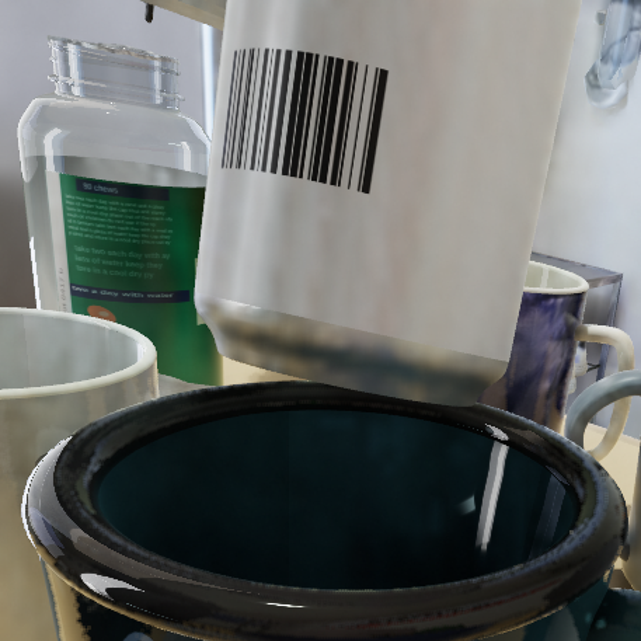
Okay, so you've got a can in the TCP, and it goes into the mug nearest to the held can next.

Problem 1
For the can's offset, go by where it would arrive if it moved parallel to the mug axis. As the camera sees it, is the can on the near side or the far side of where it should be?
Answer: the far side

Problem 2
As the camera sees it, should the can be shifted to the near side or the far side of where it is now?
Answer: the near side

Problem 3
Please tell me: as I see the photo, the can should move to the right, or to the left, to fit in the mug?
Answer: To the right

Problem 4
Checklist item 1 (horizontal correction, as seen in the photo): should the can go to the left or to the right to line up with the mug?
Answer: Right

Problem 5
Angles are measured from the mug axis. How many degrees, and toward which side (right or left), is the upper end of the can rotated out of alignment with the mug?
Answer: 6° to the right

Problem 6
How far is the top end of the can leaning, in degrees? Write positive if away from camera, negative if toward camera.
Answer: +14°

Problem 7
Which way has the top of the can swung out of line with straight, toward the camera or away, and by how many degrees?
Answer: Away from the camera, 14°

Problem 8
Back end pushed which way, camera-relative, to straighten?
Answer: Toward the camera.
